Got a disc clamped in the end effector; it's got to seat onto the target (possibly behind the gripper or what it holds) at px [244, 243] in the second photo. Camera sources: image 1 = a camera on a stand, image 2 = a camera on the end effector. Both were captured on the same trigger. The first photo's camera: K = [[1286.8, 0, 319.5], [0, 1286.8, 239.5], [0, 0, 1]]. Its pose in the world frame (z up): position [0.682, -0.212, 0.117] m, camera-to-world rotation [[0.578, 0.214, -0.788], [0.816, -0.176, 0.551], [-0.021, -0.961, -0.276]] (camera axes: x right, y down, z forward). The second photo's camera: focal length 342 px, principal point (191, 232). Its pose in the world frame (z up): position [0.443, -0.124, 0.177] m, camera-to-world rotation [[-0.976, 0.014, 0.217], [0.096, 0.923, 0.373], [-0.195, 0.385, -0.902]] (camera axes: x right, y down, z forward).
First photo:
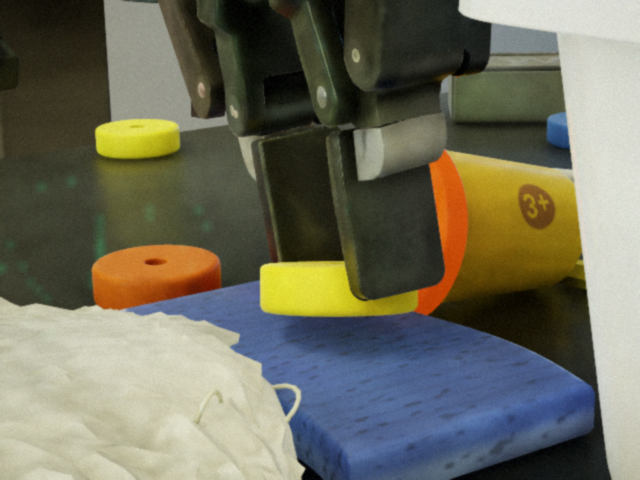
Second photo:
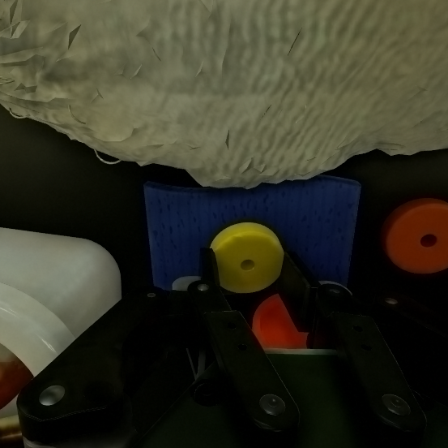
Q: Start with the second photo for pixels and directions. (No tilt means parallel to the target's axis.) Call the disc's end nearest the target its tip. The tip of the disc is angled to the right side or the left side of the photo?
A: It is angled to the left side.

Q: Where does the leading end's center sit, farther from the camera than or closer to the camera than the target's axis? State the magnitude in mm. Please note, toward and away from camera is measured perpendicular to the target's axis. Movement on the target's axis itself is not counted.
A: 1.6 mm farther

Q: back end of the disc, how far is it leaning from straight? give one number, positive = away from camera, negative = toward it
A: +7°

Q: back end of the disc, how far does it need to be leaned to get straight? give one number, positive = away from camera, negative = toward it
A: -7°
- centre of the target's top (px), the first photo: (333, 342)
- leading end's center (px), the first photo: (338, 310)
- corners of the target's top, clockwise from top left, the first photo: (100, 311), (317, 262), (609, 377), (359, 462)
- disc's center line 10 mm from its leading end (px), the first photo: (338, 267)
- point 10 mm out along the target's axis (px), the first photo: (333, 301)
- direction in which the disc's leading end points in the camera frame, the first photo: [0.01, 1.00, 0.02]
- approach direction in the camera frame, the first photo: [0.02, 0.96, 0.28]
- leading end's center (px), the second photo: (244, 252)
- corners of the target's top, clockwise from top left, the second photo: (137, 186), (362, 176), (350, 300), (155, 295)
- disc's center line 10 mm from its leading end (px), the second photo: (247, 264)
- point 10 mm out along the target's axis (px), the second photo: (243, 252)
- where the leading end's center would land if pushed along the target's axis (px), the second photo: (244, 246)
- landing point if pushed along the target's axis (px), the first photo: (339, 340)

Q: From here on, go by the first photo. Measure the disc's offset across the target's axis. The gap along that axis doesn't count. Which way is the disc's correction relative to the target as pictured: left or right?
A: Left

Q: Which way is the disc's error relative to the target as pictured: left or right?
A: Right
